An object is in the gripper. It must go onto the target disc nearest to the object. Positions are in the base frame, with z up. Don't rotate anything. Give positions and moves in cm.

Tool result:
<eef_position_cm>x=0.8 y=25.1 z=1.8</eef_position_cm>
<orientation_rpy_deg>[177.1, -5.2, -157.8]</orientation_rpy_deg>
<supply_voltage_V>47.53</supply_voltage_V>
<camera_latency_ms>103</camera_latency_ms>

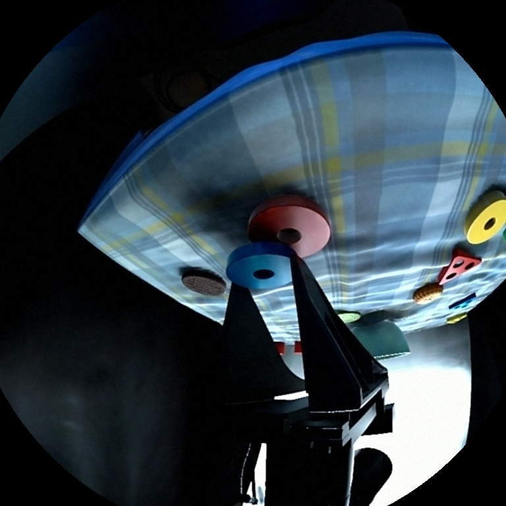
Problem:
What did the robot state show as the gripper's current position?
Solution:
x=0.8 y=25.1 z=1.8
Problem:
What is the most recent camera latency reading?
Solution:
103 ms
